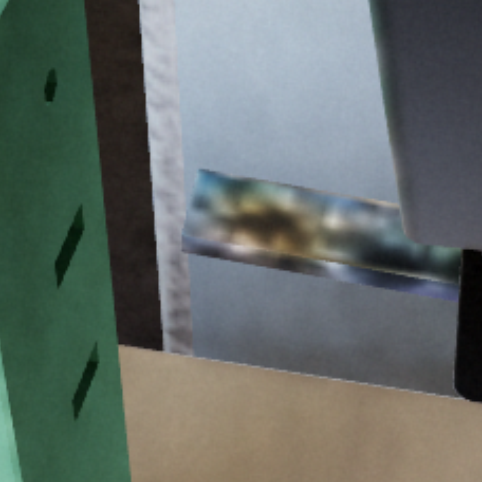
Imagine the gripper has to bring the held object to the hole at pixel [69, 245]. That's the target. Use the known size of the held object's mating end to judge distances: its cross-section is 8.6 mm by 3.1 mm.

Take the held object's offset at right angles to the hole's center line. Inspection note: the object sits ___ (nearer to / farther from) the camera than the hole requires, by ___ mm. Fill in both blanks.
Nearer to, 6 mm

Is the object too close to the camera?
Yes.

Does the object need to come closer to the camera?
No.

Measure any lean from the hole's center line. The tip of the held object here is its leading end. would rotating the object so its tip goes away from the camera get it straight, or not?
yes

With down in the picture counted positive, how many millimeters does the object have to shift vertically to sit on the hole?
6 mm

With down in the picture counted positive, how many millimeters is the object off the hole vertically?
-6 mm

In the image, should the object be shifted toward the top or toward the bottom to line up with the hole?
Toward the bottom
